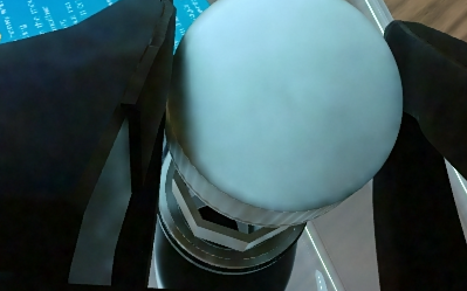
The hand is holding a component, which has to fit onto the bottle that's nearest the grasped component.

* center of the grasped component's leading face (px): (270, 119)
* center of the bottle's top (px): (242, 172)
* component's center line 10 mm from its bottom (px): (280, 102)
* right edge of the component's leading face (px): (375, 122)
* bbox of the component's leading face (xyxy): [164, 20, 375, 226]
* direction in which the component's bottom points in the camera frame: [-0.08, 0.28, 0.96]
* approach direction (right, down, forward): [-0.08, 0.33, 0.94]

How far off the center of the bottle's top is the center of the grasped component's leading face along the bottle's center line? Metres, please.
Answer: Can't tell exactly when looking along the axis: roughly 0.027 to 0.042 m. A side view would settle it.
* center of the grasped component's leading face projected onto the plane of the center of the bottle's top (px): (249, 166)
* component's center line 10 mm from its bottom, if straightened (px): (280, 98)

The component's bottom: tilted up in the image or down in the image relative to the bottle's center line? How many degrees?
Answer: 3° up

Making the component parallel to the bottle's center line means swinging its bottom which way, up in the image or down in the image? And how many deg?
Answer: 3° down

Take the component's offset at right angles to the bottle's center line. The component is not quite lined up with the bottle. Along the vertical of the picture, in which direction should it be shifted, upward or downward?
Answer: Downward

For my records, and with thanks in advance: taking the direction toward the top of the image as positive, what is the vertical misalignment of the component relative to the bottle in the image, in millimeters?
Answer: +1 mm
